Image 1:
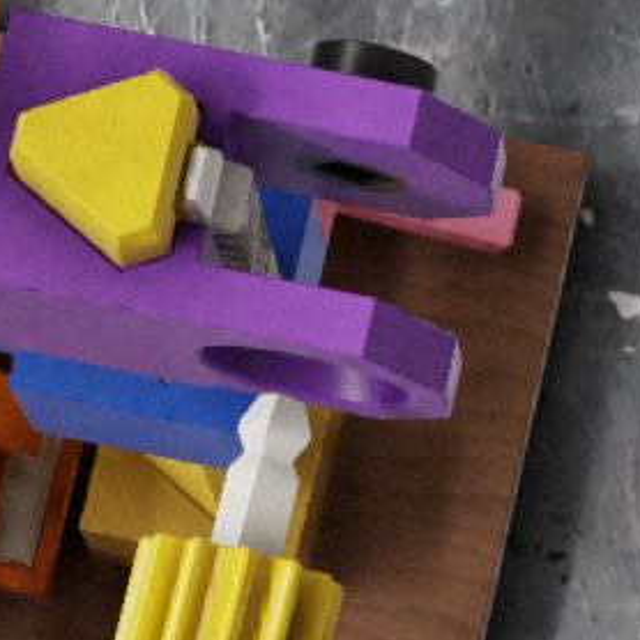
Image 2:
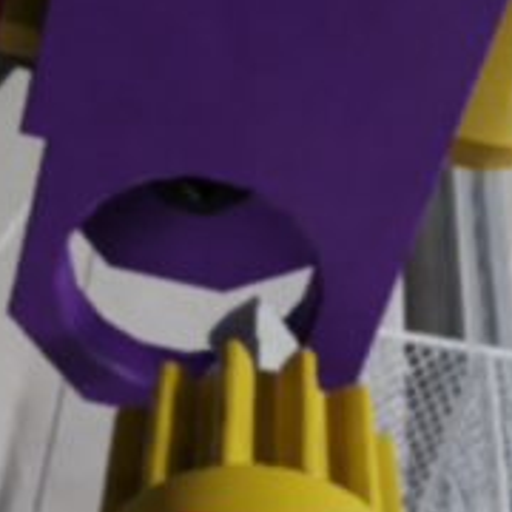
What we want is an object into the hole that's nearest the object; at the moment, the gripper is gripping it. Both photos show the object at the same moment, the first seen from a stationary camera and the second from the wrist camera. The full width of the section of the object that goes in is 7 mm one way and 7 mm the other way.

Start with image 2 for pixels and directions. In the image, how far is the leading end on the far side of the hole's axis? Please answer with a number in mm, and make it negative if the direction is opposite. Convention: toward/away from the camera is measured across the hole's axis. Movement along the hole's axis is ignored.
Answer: 0
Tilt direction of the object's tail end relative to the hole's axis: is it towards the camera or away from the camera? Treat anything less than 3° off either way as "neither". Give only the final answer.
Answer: neither
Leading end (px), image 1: (283,397)
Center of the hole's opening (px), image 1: (350,173)
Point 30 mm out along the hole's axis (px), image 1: (302,392)
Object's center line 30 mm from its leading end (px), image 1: (228,619)
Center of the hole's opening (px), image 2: (200,163)
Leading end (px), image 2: (253,317)
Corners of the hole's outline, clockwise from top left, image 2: (157,162), (200,126), (242,164), (199,199)
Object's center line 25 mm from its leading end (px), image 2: (250,472)
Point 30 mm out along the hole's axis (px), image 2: (187,299)
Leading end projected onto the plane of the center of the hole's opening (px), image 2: (257,166)
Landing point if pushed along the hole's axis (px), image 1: (336,158)
